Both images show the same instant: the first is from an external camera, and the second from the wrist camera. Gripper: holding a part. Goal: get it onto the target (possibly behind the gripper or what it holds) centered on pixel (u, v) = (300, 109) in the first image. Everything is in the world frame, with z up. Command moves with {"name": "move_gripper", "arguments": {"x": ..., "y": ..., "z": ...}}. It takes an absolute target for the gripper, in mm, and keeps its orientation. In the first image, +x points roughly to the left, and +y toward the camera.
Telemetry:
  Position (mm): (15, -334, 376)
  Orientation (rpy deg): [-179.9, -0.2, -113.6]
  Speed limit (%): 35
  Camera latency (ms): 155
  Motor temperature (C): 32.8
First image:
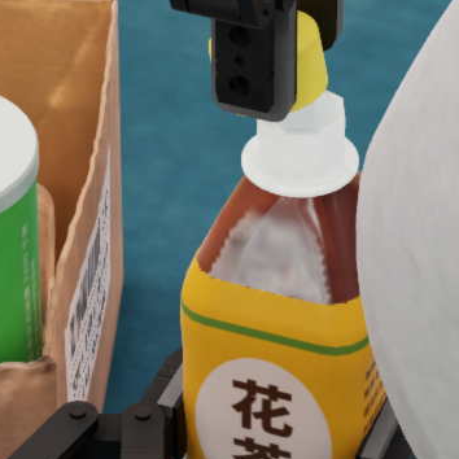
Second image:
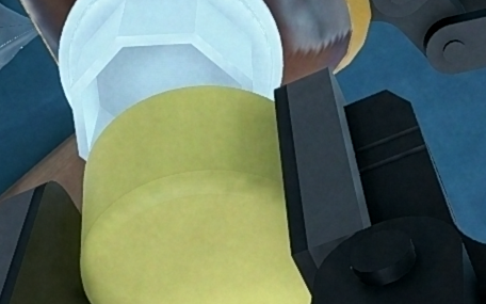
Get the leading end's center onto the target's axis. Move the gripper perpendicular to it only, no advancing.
{"name": "move_gripper", "arguments": {"x": 7, "y": -333, "z": 376}}

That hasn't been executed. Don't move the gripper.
{"name": "move_gripper", "arguments": {"x": 15, "y": -334, "z": 376}}
